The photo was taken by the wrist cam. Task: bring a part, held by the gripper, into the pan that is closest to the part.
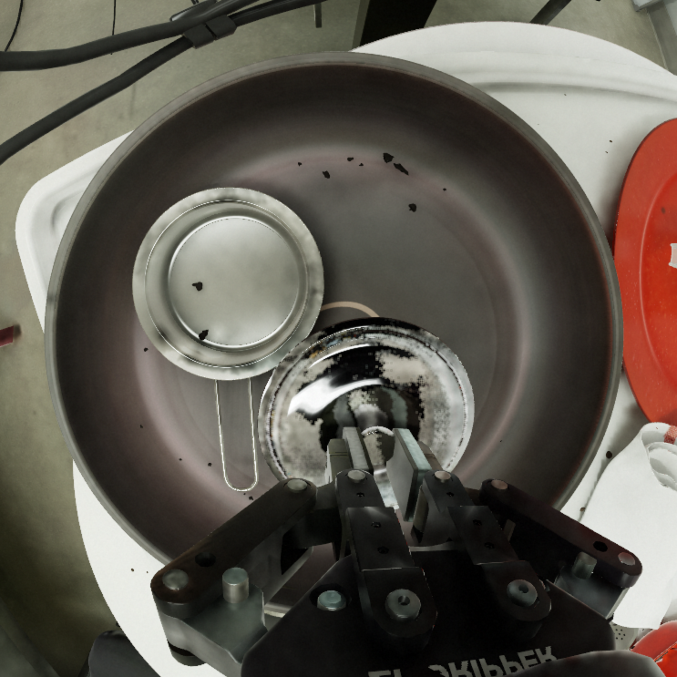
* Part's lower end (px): [369, 427]
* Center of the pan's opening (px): [344, 381]
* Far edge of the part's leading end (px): [389, 510]
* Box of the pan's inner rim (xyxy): [52, 61, 615, 611]
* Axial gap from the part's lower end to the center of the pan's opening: 13.7 mm
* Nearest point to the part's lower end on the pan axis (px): [346, 390]
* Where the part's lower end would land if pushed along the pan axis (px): [366, 416]
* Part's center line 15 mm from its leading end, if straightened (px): [373, 441]

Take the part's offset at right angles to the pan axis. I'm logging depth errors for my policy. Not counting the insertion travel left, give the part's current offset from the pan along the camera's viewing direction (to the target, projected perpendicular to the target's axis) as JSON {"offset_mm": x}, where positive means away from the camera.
{"offset_mm": 18.9}

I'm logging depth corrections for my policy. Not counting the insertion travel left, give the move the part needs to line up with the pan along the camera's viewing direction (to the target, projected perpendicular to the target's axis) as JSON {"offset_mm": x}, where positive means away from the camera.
{"offset_mm": -18.9}

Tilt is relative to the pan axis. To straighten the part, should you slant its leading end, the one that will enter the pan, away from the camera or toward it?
away

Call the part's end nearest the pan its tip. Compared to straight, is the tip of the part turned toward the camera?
Yes
